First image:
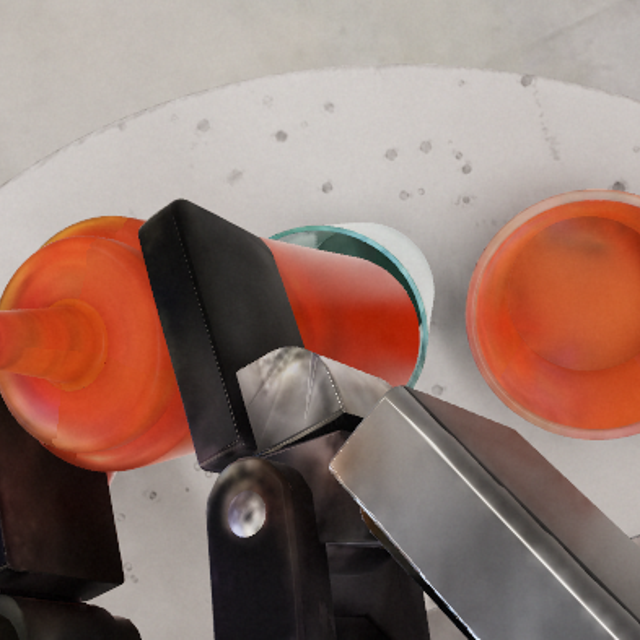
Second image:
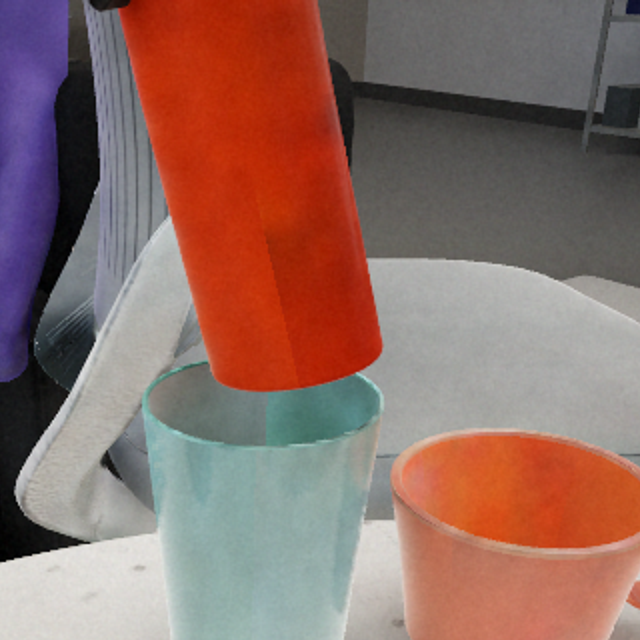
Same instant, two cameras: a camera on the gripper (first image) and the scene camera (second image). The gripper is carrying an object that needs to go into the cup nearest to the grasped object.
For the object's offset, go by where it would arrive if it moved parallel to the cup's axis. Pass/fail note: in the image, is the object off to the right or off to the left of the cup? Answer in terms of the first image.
Off to the right

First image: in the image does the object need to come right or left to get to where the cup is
left

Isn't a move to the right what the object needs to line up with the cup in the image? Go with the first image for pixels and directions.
No

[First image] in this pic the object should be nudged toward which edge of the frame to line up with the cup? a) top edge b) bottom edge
b

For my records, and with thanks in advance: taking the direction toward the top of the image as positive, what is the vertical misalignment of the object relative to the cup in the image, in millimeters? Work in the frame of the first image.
+1.0 mm

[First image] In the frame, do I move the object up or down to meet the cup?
down

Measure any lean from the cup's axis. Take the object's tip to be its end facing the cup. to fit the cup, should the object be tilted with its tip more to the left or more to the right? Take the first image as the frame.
left

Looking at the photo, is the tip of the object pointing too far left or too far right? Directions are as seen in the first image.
It's pointing too far right.

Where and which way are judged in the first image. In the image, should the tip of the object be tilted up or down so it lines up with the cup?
up
